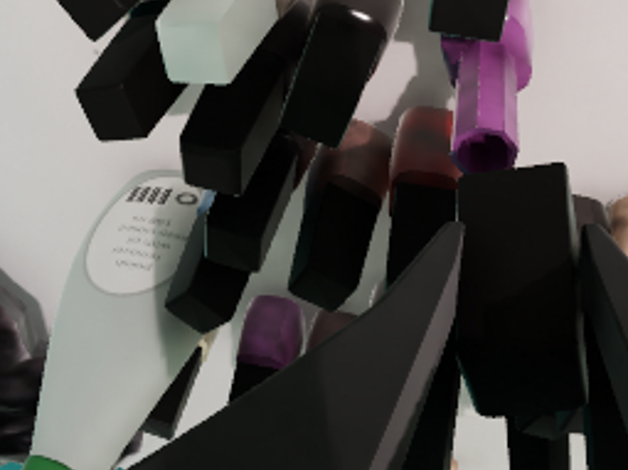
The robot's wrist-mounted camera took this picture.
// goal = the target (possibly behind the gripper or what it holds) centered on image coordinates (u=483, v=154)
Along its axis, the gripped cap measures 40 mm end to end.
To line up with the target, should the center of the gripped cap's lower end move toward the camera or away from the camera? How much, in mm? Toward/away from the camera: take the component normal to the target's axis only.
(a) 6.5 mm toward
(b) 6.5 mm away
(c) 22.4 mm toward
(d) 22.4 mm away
b
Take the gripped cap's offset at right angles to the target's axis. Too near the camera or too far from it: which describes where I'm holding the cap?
Too near the camera.
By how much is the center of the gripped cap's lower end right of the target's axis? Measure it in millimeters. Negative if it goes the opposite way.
7.0
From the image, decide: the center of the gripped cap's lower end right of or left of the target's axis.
Right
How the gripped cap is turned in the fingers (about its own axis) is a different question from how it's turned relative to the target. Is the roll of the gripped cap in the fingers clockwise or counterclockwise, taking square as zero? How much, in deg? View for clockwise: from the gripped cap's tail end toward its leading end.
10° counterclockwise
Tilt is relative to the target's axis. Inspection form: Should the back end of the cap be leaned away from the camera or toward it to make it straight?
The back end should be leaned 5° away from the camera.
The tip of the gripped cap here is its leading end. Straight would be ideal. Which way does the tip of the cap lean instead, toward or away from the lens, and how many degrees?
Away from the lens, 5°
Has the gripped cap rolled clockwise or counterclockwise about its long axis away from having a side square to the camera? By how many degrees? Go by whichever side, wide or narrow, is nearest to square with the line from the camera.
8° counterclockwise
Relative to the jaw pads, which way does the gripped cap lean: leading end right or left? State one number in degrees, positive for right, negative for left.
-2
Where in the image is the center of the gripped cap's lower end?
(519, 211)
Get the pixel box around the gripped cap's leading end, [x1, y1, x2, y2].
[455, 160, 578, 256]
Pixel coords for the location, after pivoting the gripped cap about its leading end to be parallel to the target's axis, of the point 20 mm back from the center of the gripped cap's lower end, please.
(523, 294)
